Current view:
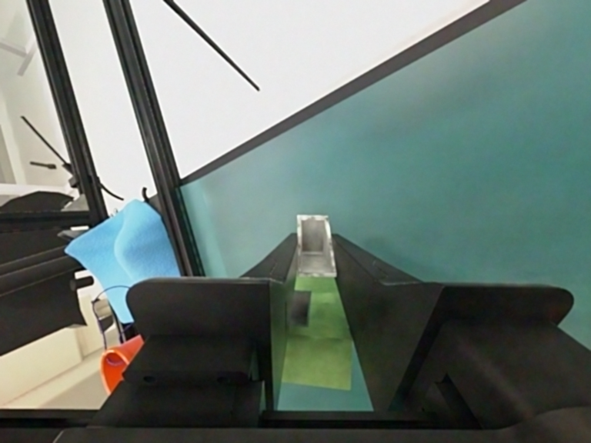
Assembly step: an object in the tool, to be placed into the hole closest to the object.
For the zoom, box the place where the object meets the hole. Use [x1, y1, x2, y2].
[240, 170, 420, 350]
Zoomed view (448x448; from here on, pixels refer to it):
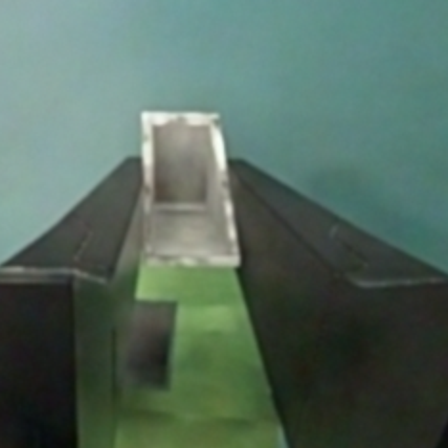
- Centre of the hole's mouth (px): (126, 335)
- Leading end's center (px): (183, 239)
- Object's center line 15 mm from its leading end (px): (184, 174)
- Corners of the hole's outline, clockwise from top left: (98, 299), (173, 304), (165, 385), (64, 376)
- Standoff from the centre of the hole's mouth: 20.3 mm
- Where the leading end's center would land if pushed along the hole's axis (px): (181, 324)
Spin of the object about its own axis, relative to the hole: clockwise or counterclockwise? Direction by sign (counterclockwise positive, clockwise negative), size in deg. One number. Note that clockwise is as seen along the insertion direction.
8
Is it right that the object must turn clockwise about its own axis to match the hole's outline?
Yes
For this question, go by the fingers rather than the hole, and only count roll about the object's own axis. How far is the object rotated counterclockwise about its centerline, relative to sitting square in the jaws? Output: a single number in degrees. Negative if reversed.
0
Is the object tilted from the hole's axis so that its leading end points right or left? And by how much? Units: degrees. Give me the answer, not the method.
0°
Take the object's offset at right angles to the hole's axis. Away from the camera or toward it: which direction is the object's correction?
Toward the camera.
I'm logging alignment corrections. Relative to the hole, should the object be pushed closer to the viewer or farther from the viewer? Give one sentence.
It should be pushed closer to the viewer.
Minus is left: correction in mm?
-12.4 mm
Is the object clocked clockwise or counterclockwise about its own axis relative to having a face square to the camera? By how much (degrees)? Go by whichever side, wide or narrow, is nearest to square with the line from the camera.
7° counterclockwise
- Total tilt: 1°
